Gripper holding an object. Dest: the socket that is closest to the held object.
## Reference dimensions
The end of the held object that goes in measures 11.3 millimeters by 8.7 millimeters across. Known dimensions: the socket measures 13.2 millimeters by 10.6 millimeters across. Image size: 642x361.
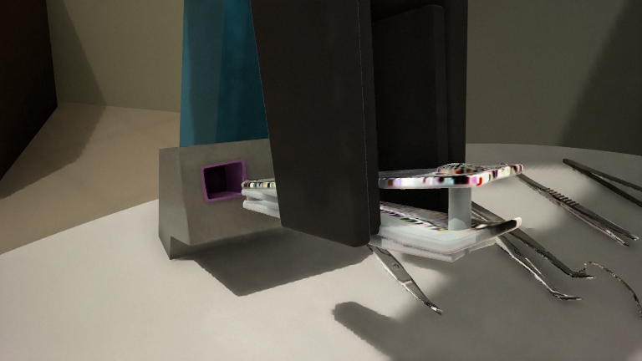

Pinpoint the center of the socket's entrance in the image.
(224, 180)
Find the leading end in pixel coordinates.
(249, 192)
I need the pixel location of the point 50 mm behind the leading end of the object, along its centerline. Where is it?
(373, 205)
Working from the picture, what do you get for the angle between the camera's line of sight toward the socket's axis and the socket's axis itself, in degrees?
21°
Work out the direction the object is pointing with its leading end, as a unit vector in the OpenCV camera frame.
[-0.62, -0.03, 0.78]
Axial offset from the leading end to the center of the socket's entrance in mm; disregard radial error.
19 mm
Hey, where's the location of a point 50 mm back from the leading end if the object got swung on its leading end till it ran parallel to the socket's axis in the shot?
(354, 205)
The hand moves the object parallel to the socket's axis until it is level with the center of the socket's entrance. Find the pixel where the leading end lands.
(225, 189)
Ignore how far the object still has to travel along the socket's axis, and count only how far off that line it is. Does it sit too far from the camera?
Yes.
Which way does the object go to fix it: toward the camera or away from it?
Toward the camera, 1 mm.
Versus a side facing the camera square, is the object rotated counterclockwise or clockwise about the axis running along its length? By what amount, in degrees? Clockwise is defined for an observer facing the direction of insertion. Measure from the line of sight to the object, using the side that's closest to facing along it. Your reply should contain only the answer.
counterclockwise, 11°
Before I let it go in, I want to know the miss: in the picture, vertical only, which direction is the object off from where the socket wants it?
Down
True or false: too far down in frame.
True
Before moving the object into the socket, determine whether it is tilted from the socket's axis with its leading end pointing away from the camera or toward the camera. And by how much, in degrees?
toward, 6°
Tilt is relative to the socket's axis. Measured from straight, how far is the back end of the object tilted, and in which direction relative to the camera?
6°, away from the camera
